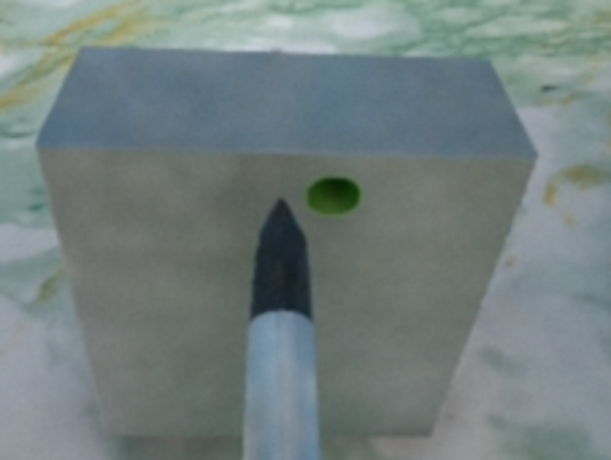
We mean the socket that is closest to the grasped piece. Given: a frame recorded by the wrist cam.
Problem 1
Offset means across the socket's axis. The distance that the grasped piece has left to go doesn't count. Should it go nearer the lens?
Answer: No

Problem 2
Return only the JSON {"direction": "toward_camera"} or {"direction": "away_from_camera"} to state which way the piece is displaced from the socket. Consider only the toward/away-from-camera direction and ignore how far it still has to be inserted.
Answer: {"direction": "toward_camera"}

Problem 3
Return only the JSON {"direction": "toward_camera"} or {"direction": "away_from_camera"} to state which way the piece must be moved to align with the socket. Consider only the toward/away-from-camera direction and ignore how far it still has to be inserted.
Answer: {"direction": "away_from_camera"}

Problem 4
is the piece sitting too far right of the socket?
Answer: no
